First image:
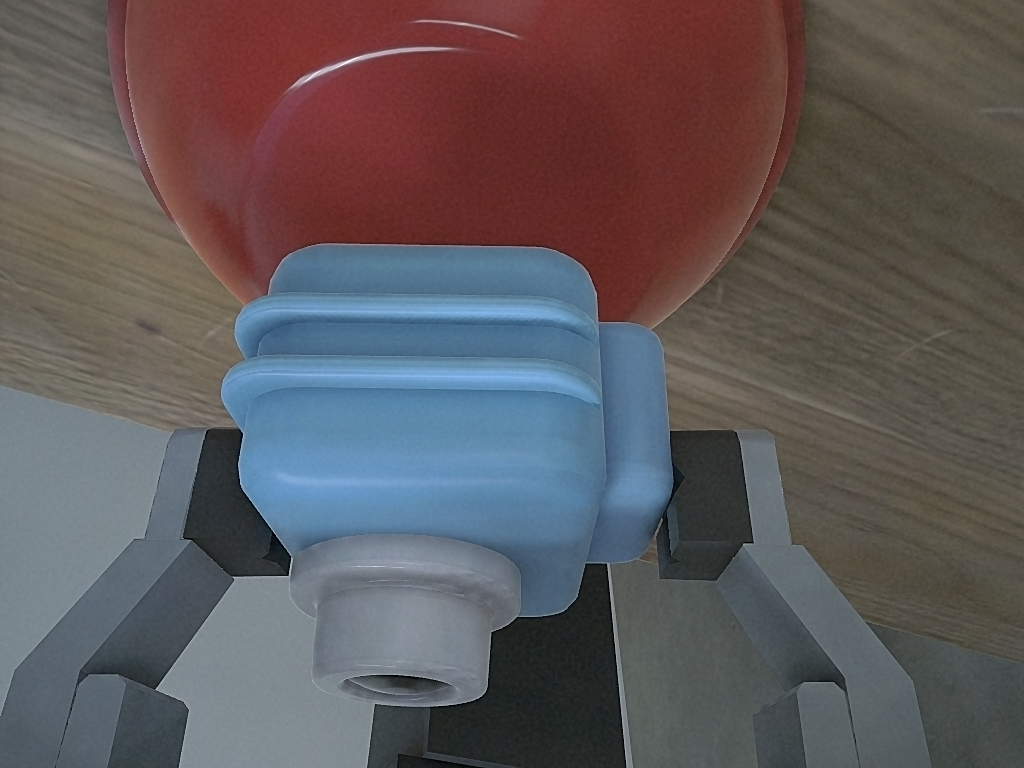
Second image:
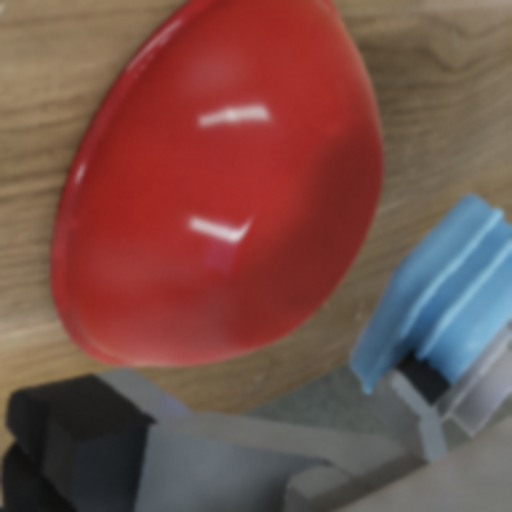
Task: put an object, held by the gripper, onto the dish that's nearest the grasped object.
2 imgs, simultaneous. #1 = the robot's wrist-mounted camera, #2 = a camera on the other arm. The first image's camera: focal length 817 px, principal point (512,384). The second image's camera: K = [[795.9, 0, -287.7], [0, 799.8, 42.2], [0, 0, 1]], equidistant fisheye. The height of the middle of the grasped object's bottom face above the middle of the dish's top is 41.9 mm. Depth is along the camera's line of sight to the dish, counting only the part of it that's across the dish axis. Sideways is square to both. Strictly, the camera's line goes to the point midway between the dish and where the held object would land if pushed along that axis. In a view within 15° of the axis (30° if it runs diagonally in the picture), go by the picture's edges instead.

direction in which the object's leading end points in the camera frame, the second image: [-0.28, -0.50, 0.82]
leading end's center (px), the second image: (406,278)
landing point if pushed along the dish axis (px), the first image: (458,211)

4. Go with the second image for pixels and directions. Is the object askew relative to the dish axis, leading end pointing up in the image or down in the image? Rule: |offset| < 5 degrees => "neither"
up
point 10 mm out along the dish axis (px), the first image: (447,273)
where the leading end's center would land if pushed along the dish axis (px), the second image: (317,219)
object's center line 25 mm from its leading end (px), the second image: (458,331)
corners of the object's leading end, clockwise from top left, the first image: (275,235), (588,238), (564,435), (350,433)
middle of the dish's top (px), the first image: (449,243)
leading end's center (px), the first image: (447,354)

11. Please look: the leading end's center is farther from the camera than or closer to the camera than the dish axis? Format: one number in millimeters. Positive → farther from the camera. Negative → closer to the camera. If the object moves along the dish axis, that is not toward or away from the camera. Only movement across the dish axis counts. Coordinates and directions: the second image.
-4.8

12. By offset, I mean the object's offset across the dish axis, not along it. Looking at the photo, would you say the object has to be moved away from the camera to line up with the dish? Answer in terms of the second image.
Yes

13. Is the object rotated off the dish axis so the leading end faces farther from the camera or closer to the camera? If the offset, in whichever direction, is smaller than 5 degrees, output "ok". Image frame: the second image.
closer

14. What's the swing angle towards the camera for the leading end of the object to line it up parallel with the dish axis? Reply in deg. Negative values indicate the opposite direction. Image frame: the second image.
-11

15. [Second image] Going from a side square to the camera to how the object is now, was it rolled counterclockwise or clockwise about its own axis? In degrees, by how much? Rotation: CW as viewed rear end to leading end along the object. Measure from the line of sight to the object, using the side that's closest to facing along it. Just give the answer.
35 degrees clockwise

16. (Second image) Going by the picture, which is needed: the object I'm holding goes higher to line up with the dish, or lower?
lower

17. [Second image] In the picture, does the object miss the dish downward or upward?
It misses upward in the picture.
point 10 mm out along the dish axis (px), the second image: (332,253)
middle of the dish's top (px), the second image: (313,240)
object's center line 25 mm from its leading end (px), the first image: (438,496)

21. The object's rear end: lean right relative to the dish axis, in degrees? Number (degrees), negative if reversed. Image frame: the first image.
1
